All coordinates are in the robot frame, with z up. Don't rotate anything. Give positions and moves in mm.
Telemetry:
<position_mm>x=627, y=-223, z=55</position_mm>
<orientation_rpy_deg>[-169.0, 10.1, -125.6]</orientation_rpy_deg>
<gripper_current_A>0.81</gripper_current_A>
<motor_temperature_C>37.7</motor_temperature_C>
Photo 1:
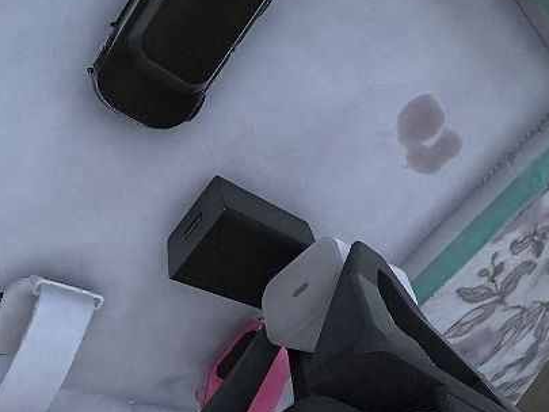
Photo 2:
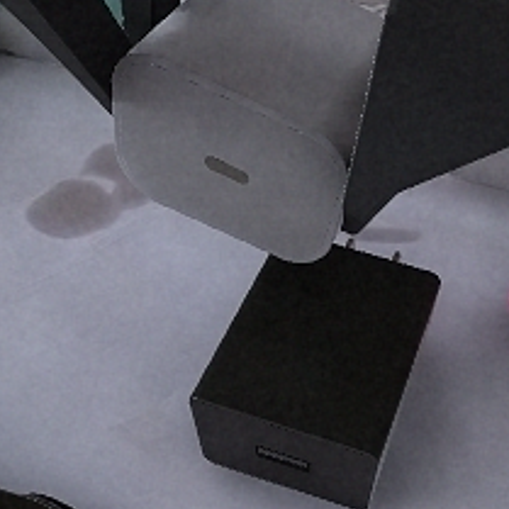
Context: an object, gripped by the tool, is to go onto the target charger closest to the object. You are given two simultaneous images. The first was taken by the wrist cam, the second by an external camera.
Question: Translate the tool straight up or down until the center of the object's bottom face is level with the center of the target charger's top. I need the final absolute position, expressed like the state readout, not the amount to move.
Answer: x=627, y=-223, z=38
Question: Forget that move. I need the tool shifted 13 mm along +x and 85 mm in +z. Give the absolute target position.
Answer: x=640, y=-223, z=140
